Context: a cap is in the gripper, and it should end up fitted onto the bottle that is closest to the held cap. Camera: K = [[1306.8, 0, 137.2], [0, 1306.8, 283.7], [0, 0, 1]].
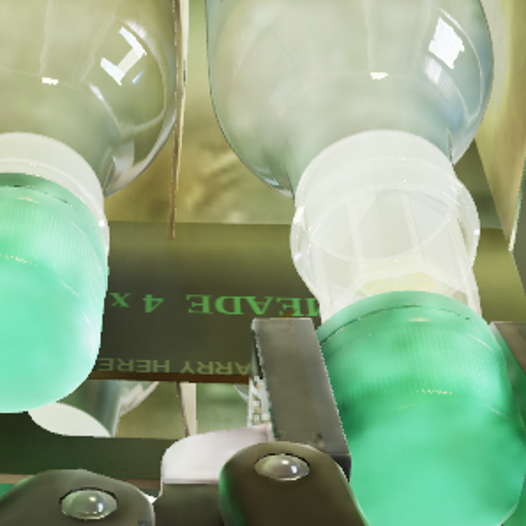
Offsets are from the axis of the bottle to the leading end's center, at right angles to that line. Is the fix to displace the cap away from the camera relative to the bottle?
No
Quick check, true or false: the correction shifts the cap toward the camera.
True
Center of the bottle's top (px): (403, 328)
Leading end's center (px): (398, 368)
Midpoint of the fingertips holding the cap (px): (394, 388)
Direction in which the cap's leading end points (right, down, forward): [0.02, -0.59, 0.81]
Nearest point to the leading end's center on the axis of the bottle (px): (405, 338)
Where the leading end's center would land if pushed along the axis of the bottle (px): (396, 357)
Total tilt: 1°
